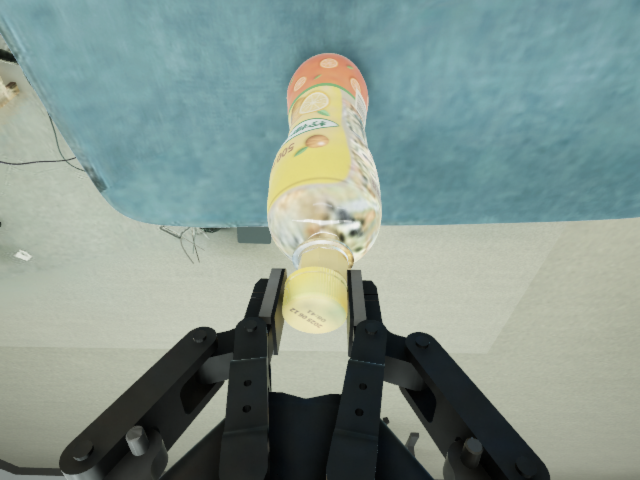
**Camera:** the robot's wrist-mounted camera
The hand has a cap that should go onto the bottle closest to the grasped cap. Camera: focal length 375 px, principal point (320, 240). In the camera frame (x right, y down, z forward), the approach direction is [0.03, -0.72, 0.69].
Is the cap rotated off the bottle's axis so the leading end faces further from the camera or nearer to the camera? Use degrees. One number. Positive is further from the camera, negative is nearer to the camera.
4

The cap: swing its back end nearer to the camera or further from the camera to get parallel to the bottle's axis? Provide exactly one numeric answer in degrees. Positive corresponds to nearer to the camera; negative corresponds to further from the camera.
-4

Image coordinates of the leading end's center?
(316, 288)

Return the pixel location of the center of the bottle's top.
(322, 283)

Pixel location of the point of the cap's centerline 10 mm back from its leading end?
(315, 304)

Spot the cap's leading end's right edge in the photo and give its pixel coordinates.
(347, 289)

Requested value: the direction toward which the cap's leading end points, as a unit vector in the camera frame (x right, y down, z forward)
[0.04, -0.67, 0.74]

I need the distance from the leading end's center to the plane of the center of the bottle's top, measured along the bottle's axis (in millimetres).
3

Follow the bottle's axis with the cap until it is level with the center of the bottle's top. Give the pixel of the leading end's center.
(316, 283)

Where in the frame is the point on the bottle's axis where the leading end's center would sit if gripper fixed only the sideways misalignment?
(322, 287)
